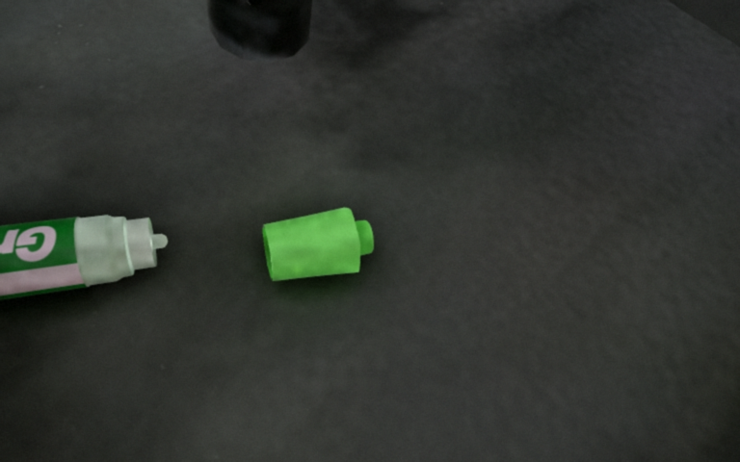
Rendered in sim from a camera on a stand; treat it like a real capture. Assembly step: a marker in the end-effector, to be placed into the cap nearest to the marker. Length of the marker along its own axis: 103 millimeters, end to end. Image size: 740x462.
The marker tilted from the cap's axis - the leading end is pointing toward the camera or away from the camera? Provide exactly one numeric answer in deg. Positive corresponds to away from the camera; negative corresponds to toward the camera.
+1
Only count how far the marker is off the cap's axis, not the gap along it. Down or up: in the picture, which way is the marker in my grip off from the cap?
up
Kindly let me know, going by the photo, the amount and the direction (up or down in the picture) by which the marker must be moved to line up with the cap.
Down, 7.3 mm
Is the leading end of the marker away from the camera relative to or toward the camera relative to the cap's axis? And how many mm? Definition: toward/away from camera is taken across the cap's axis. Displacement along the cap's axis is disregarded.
Can't tell exactly from this view: probably between 2.0 mm away and 14.0 mm away. A closer look or another angle would help.
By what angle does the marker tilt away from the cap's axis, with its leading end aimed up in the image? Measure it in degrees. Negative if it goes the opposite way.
-1
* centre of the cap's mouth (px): (267, 253)
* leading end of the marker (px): (167, 240)
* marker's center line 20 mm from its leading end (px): (83, 251)
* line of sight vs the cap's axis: 85°
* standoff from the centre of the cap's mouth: 24.4 mm
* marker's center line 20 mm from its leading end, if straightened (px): (83, 252)
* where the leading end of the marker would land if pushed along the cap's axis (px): (261, 226)
